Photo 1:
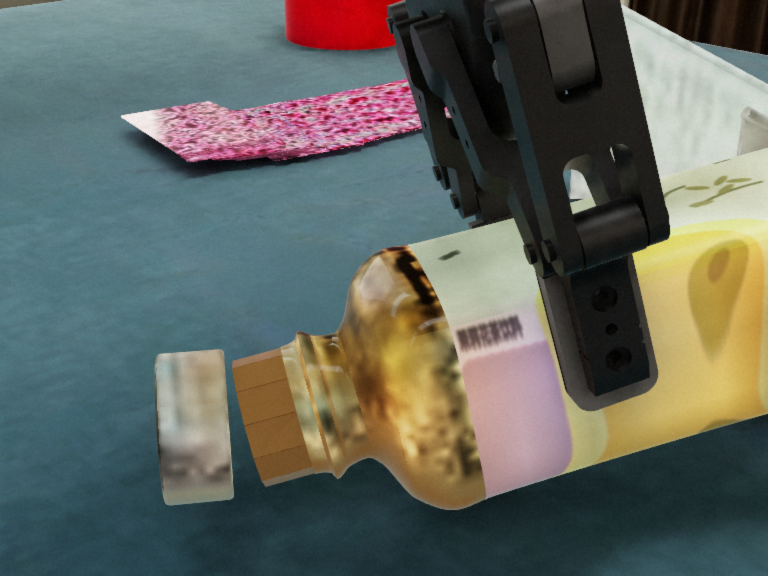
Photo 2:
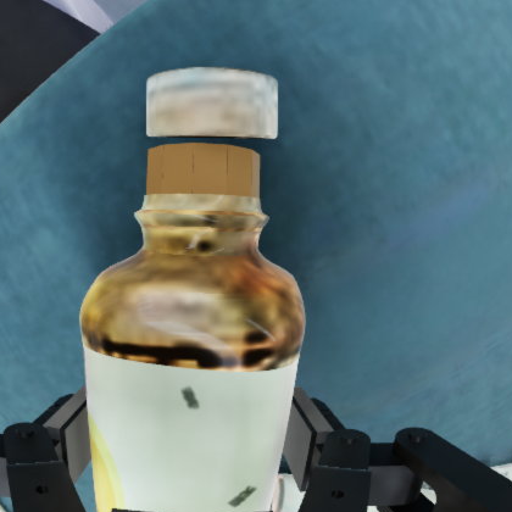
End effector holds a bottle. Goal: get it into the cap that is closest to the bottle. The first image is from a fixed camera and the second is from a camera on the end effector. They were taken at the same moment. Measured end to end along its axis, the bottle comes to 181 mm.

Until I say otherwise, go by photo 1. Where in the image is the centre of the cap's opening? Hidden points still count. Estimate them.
[228, 423]
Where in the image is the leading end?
[248, 423]
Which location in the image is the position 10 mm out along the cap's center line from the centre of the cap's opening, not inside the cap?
[265, 420]
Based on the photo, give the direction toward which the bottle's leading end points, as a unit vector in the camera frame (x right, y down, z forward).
[-0.96, 0.27, -0.08]
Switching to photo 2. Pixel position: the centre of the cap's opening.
[211, 137]
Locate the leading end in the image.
[203, 153]
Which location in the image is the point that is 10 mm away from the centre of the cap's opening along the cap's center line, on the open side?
[211, 168]
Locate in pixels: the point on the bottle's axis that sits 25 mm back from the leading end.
[201, 234]
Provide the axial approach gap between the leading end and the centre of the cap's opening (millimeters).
5
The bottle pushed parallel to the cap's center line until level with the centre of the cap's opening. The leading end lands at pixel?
[203, 136]
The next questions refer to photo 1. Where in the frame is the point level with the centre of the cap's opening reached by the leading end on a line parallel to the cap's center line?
[229, 425]
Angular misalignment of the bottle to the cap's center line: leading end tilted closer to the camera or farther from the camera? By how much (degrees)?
5° farther
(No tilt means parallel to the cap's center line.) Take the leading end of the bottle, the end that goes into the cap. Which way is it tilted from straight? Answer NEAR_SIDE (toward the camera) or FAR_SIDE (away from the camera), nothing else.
FAR_SIDE
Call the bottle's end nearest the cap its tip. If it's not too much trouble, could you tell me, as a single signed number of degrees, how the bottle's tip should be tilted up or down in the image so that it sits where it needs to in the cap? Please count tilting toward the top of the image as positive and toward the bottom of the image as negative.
+11°
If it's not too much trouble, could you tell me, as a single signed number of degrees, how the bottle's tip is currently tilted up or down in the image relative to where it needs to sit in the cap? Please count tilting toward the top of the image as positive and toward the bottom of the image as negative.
-11°
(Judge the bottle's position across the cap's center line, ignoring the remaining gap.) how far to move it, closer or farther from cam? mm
farther, 3 mm
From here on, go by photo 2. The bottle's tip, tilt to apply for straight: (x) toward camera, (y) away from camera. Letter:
x
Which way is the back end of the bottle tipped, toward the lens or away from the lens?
Toward the lens
